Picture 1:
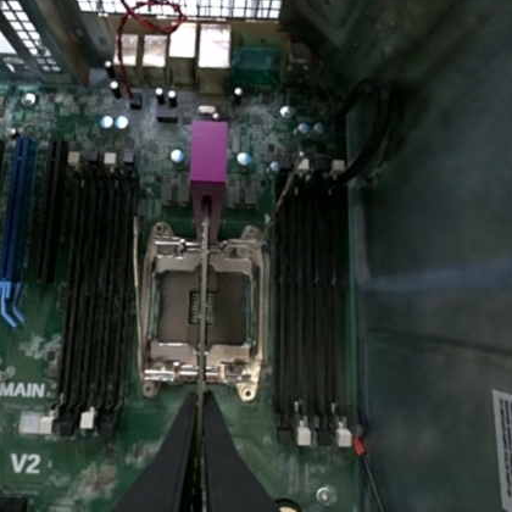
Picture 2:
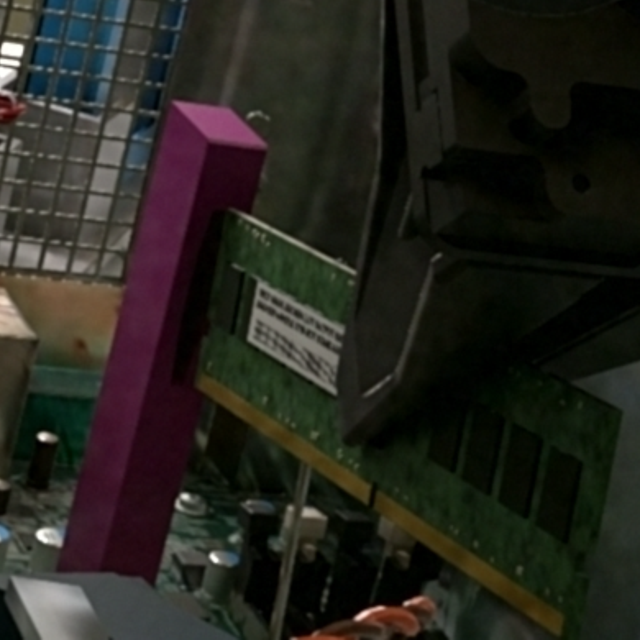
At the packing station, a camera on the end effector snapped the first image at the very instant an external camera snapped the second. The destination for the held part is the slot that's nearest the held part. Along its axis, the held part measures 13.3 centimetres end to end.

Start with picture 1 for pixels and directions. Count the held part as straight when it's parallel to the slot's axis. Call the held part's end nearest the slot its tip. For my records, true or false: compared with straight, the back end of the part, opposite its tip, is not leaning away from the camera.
True

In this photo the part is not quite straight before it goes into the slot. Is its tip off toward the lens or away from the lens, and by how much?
Away from the lens, 10°

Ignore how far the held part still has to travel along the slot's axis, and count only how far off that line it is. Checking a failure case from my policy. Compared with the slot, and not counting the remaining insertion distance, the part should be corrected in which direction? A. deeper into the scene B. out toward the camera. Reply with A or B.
A
